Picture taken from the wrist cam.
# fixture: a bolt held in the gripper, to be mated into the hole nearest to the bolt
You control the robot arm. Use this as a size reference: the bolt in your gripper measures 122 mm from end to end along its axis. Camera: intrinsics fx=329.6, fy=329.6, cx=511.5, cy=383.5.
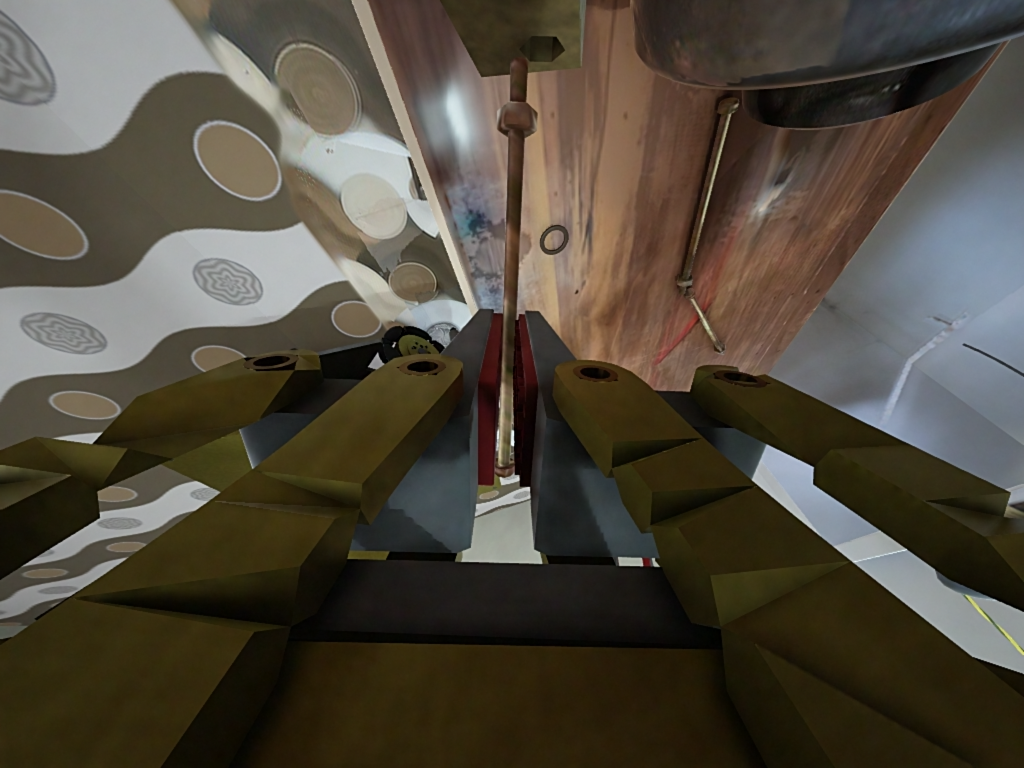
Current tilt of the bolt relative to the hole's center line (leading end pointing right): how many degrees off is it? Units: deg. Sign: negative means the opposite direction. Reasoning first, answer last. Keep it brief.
Leading end at (519, 62)
50 mm back along its center line: (511, 269)
If it were straight, that would be at (514, 270)
The difference has a component of 3.4 px left
At about 3.29 px/mm, that's 3.4 / 3.29 = 1.0 mm
Its rear end leans asin(1.0 / 50) = 1° that way, so its leading end points right
Final answer: +1

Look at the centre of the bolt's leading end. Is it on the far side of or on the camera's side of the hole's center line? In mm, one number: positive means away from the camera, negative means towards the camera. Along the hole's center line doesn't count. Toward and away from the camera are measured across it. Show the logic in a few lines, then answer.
Leading end at (519, 62), hole at (542, 49)
Gap along the axis ≈ 2.7 mm
Pushed straight in, it lands at (519, 48)
Its miss has a component of 0.7 px towards the camera
Scale that way ≈ 2.52 px/mm
Offset = 0.7 / 2.52 = 0.3 mm
Final answer: -0.3

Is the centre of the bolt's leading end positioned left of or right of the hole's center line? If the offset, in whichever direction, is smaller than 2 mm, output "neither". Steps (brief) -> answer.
Leading end at (519, 62), hole at (542, 49)
Gap along the axis ≈ 2.7 mm
Pushed straight in, it lands at (519, 48)
Its miss has a component of 22.7 px left
Scale that way ≈ 3.96 px/mm
Offset = 22.7 / 3.96 = 5.7 mm
Final answer: left
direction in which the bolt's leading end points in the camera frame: [0.04, -0.95, -0.32]
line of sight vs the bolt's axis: 65°
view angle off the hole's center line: 64°
